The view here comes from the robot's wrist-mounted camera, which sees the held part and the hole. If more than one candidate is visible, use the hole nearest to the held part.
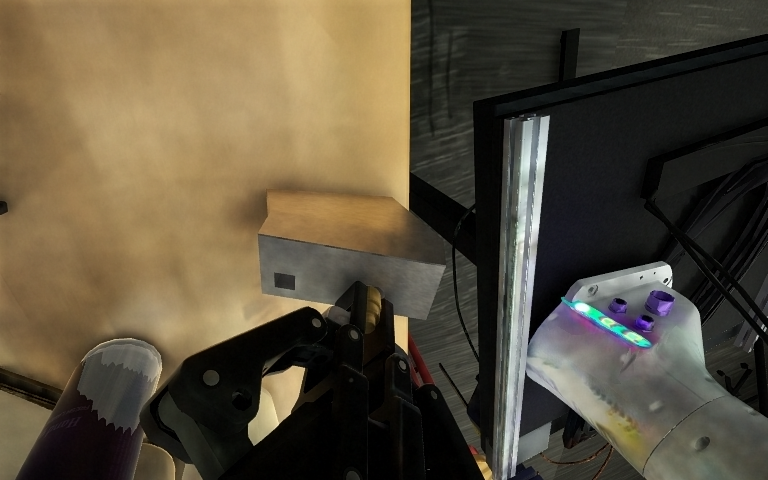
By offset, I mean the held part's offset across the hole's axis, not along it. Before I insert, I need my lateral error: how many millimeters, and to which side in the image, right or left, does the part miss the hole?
2 mm, left
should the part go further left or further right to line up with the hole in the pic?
further right
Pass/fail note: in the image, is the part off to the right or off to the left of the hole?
Off to the left
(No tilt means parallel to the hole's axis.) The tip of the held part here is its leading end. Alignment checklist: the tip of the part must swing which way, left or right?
right
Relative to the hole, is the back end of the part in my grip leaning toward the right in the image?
Yes
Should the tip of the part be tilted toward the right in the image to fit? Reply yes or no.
yes
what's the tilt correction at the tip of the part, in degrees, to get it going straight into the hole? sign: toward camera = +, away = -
+9°
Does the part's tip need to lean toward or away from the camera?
It needs to lean toward the camera.
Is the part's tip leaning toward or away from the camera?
It's leaning away from the camera.
